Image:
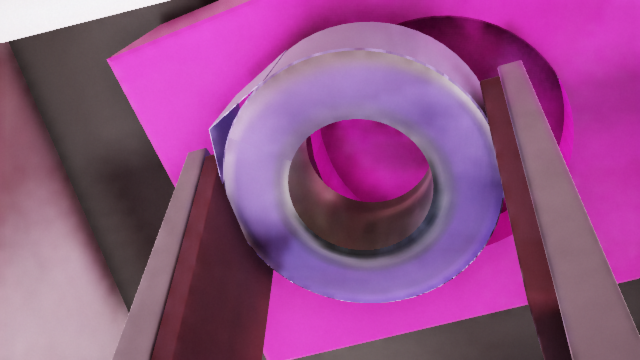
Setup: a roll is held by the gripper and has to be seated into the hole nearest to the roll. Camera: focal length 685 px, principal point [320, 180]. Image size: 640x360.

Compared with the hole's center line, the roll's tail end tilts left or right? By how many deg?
0 degrees

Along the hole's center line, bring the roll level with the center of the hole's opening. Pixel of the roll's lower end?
[365, 124]

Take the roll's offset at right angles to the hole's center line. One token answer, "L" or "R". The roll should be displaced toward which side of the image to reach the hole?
R

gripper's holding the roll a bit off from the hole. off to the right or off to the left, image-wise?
to the left

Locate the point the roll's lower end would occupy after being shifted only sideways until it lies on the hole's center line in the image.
[430, 159]

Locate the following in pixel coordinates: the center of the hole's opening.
[431, 140]

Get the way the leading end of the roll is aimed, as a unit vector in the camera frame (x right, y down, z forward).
[0.15, -0.43, 0.89]

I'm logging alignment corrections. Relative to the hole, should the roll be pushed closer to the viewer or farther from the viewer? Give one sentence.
It should be pushed farther from the viewer.

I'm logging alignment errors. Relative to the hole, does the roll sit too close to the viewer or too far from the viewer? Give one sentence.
It sits too close to the viewer.

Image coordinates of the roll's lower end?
[360, 142]
